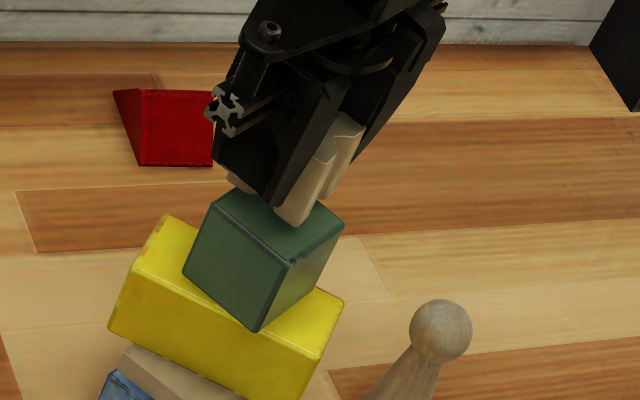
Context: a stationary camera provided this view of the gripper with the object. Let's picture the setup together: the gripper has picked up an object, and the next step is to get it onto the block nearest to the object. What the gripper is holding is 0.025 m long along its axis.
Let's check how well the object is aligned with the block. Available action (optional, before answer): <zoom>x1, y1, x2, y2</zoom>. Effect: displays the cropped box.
<zoom>140, 60, 410, 330</zoom>
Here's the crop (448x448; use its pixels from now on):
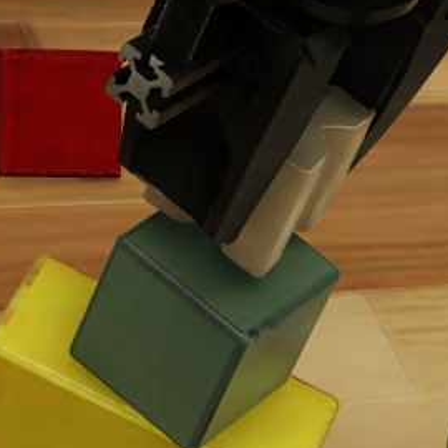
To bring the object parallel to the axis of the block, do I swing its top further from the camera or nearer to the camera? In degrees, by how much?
0 degrees
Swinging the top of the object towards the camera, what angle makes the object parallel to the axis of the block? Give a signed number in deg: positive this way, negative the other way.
0
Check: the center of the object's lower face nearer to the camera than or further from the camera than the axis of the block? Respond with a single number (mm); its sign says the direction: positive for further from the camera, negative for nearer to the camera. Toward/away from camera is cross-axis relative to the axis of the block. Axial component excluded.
8
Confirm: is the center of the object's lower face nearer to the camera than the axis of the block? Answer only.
no
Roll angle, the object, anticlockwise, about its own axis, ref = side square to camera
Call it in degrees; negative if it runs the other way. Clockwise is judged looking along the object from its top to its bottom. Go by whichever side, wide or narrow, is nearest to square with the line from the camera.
-16
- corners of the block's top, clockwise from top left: x=114, y=234, x=219, y=167, x=346, y=269, x=246, y=342
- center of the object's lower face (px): x=236, y=206
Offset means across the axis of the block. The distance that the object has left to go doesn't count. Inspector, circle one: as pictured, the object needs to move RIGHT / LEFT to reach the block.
Right
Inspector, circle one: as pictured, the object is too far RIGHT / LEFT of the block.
Left
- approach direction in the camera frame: [-0.34, 0.69, 0.64]
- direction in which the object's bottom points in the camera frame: [-0.33, 0.70, 0.64]
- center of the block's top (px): x=232, y=252
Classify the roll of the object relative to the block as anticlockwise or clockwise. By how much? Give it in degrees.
anticlockwise, 5 degrees
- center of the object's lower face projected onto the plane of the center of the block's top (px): x=231, y=216
